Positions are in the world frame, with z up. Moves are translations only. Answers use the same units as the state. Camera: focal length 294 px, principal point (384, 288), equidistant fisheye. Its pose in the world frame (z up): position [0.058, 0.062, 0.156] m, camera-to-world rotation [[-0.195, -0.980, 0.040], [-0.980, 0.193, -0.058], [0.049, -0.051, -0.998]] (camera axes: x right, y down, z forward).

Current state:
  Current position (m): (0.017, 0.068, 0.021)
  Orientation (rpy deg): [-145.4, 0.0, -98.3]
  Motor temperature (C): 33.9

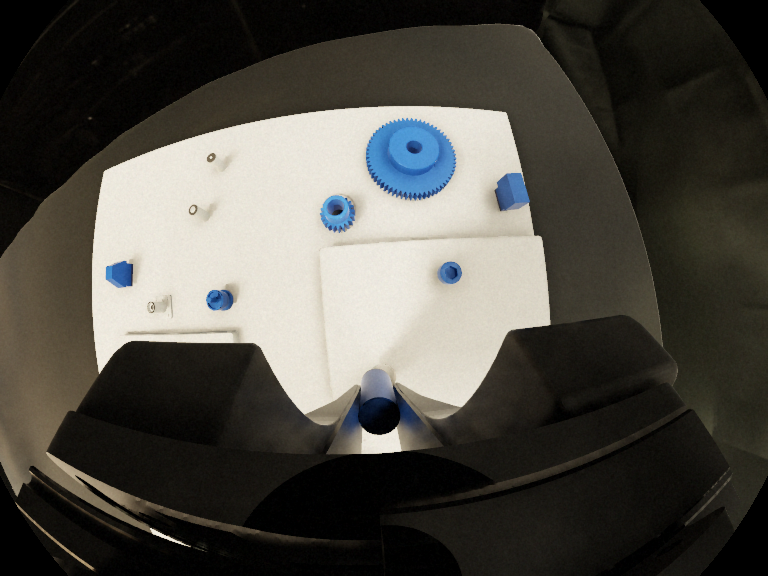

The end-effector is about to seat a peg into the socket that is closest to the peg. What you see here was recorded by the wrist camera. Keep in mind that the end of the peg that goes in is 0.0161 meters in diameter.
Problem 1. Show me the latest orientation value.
[-145.4, 0.0, -98.3]

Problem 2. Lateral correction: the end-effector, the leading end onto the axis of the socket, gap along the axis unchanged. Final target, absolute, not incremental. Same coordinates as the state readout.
(0.014, 0.064, 0.021)
